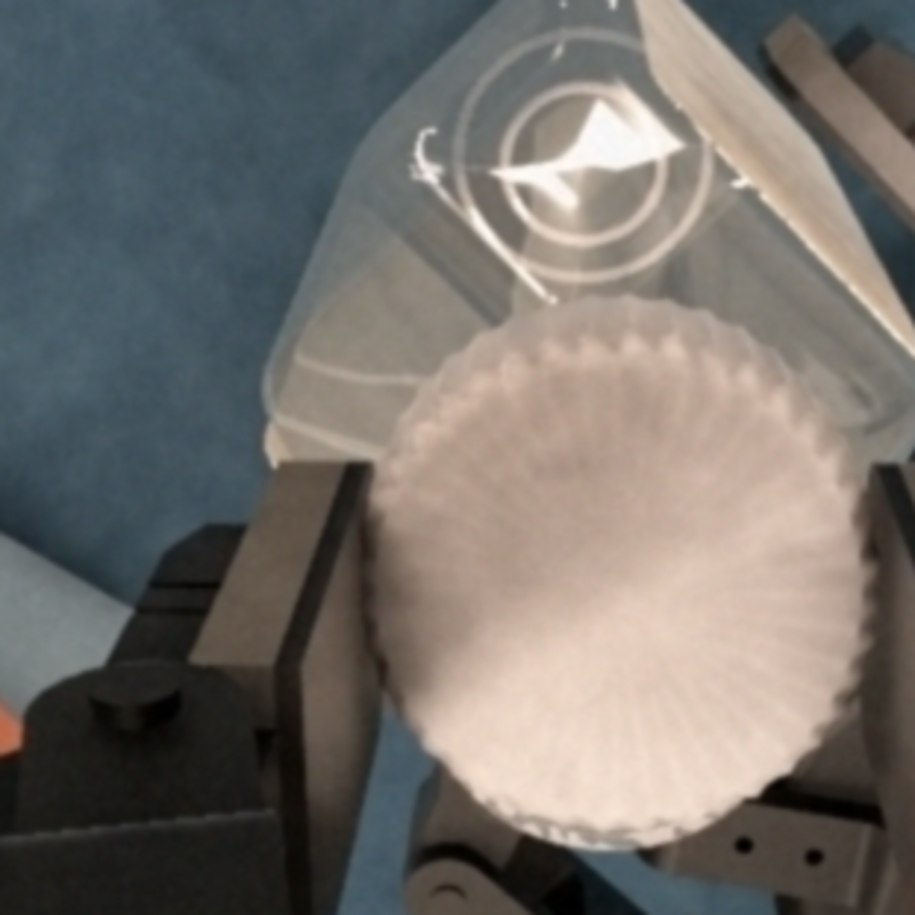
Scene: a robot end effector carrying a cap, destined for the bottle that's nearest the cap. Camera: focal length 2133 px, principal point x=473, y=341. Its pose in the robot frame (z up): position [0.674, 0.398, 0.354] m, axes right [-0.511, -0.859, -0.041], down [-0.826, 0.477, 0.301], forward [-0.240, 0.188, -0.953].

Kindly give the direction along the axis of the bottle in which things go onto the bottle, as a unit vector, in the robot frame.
[0.00, 0.00, -1.00]

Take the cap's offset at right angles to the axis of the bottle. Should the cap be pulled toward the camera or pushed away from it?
pushed

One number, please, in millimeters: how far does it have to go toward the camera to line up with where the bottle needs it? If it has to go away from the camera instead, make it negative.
-17.5 mm

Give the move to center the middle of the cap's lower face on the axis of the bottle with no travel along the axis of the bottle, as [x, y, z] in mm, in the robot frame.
[-15.1, 8.9, 0.0]

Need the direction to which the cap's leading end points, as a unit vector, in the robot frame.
[-0.09, 0.03, -1.00]

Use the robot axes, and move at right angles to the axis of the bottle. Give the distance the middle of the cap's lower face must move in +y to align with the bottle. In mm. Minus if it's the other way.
8.9

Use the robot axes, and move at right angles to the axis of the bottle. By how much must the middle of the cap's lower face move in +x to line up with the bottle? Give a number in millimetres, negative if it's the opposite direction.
-15.1

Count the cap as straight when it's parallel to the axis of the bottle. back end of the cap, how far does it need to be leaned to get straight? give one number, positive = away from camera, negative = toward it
+6°

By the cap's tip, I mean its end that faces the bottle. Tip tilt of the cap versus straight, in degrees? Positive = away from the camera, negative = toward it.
+6°
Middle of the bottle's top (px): x=609, y=687
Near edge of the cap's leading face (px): x=603, y=290
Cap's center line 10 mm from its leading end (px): x=616, y=574
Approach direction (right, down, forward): [0.04, -0.30, 0.95]
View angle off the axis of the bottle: 27°
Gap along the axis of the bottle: 9.5 mm
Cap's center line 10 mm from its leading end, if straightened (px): x=618, y=587
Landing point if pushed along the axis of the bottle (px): x=612, y=486
